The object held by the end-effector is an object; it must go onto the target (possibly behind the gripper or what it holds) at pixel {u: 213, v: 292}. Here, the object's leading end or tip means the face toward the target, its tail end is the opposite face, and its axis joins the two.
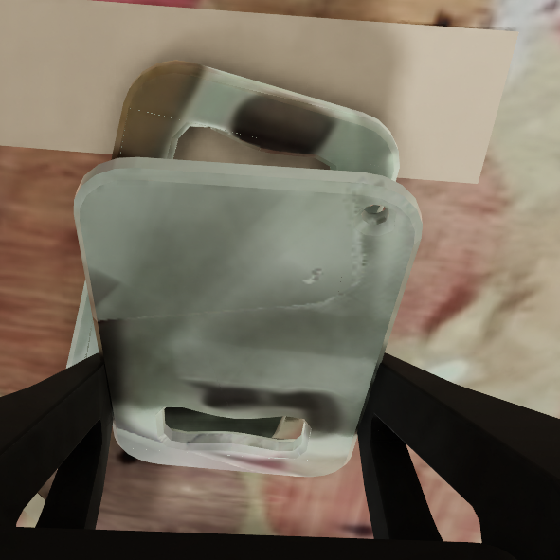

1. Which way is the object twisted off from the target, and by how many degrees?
Counterclockwise, 13.1°
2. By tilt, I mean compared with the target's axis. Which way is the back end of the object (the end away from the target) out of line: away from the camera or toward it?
Away from the camera
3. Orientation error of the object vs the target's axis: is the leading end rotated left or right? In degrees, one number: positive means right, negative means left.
+0.1
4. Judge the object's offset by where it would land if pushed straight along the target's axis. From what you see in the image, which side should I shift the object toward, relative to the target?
The left
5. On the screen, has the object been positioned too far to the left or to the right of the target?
It has been positioned too far to the right.
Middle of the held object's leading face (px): x=238, y=342
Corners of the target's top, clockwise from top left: x=131, y=49, x=420, y=132, x=270, y=463, x=57, y=411
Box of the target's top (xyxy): [57, 49, 420, 463]
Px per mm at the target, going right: 5.1
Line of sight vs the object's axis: 54.4 deg
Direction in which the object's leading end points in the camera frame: [0.09, -0.74, 0.67]
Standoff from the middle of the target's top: 15 mm
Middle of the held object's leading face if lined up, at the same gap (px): x=207, y=340
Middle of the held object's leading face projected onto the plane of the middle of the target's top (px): x=241, y=293
